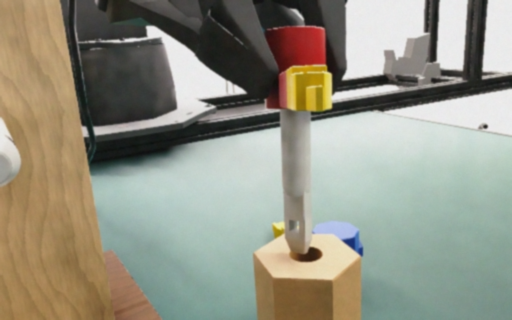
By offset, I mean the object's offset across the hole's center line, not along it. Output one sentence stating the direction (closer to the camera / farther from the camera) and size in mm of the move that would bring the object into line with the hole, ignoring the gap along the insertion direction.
Move it 1 mm farther from the camera.

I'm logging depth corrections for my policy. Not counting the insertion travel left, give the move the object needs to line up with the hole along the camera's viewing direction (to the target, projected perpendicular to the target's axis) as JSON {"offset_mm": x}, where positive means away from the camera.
{"offset_mm": 1}

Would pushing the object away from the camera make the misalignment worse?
No

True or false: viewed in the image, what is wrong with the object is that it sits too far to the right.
False

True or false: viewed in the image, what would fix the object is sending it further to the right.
True

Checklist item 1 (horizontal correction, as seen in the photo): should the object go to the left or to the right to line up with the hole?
Right

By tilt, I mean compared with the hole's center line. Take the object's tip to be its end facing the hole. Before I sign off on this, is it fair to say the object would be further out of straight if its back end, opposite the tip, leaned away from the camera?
Yes

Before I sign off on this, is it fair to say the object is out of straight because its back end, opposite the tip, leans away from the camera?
Yes
